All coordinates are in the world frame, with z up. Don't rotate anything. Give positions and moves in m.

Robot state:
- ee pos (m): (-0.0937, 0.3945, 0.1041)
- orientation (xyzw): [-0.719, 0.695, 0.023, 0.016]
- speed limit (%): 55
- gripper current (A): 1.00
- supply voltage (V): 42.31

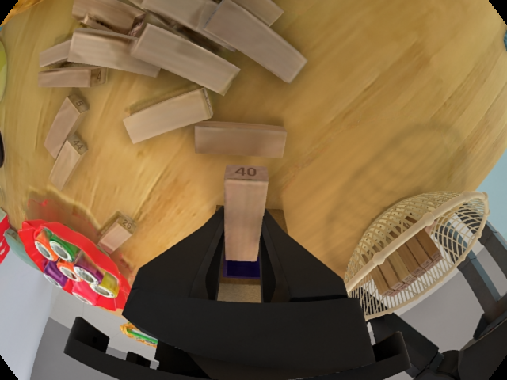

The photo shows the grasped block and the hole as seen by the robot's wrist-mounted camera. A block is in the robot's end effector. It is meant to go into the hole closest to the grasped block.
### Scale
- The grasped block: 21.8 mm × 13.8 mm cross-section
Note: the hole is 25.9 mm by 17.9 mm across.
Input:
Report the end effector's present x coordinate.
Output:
-0.0937 m
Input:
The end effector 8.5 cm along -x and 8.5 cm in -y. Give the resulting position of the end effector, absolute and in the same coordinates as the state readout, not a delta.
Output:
(-0.1787, 0.3095, 0.1041)
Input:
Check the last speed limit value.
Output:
55%
